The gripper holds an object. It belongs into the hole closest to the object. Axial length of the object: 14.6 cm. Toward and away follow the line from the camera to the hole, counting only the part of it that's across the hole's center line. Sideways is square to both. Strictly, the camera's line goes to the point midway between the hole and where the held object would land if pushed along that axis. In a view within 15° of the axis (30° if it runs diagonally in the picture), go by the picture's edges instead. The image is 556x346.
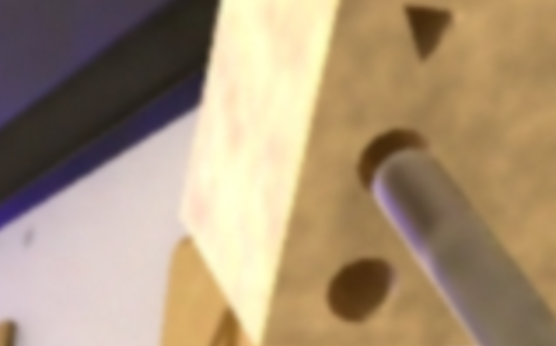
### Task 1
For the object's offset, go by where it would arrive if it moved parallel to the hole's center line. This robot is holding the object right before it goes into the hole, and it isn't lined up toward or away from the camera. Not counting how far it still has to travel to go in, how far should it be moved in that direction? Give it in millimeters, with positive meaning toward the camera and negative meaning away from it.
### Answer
-5.9 mm
